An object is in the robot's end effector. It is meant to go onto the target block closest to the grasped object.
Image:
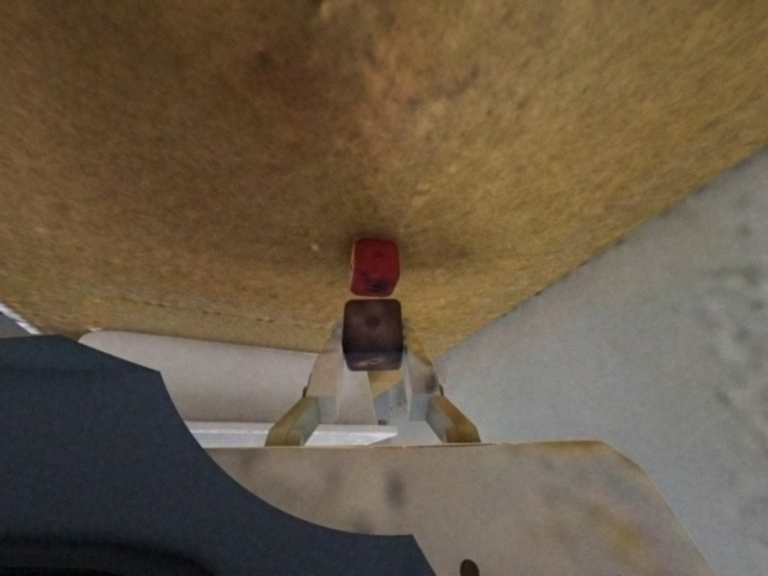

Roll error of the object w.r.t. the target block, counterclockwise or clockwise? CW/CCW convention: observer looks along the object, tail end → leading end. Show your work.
Across its leading end, its midline runs from (348, 312) to (399, 310)
Matched to the target block, that would run from (348, 309) to (398, 313)
So it's rolled about 12° counterclockwise
=> counterclockwise
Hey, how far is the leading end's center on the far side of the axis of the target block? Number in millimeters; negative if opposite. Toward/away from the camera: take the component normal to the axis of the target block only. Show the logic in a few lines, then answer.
Leading end at (373, 311), target block at (374, 286)
Gap along the axis ≈ 21.4 mm
Pushed straight on, it lands at (373, 285)
Its miss has a component of 1.4 px toward the camera
Scale that way ≈ 0.77 px/mm
Offset = 1.4 / 0.77 = 1.8 mm
=> -1.8
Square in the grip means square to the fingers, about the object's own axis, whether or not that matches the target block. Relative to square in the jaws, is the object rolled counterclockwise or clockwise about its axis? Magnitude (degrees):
counterclockwise, 3 degrees
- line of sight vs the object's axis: 59 degrees
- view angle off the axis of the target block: 57 degrees
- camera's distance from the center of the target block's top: 21.3 cm
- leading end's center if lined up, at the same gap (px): (374, 312)
